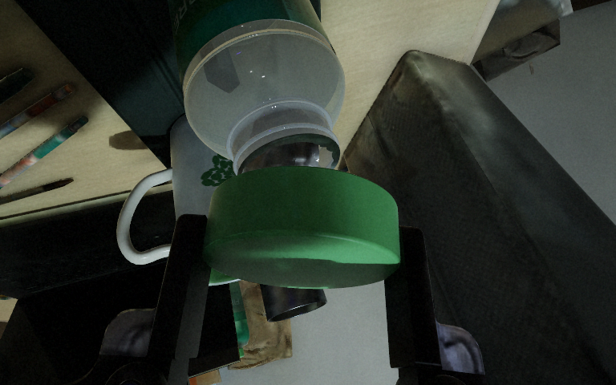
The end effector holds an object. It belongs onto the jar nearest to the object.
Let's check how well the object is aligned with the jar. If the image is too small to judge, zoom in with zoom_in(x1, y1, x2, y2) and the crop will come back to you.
zoom_in(10, 0, 390, 380)
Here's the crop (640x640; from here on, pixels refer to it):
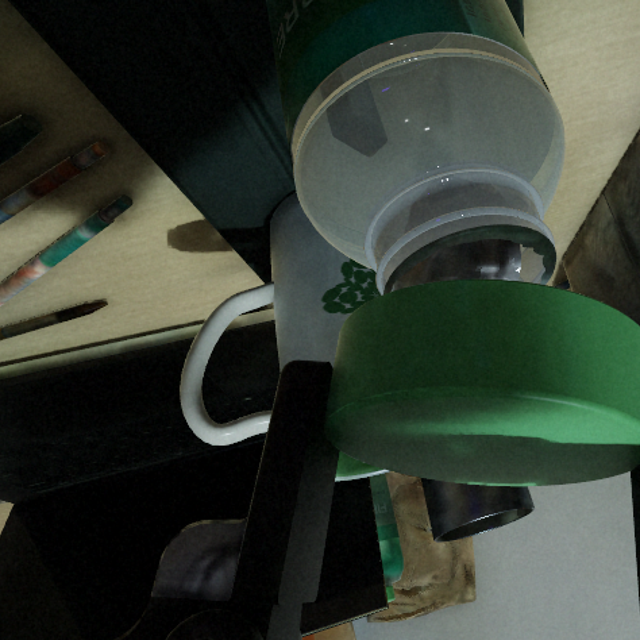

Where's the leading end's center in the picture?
x=495, y=360

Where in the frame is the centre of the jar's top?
x=472, y=286

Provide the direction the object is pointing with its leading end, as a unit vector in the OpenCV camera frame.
[0.05, -0.88, 0.47]

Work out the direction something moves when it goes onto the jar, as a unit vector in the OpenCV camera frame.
[-0.29, -0.85, 0.44]

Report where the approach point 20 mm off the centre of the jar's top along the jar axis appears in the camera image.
x=494, y=350

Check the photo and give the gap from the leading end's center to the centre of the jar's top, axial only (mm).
34.8

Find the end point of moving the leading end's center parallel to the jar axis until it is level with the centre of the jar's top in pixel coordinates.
x=451, y=225

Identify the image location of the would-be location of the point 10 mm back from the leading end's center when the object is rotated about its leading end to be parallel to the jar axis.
x=510, y=407

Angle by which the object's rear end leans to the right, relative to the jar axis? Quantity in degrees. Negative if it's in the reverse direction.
-19

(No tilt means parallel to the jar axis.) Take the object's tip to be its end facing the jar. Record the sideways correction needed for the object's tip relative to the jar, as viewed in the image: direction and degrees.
Left, 19°

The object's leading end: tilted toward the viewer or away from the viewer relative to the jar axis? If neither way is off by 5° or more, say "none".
none

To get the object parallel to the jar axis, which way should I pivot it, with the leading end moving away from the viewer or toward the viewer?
toward

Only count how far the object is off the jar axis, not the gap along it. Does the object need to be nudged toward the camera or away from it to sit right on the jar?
Away from it

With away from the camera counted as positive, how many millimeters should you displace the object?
28.7 mm
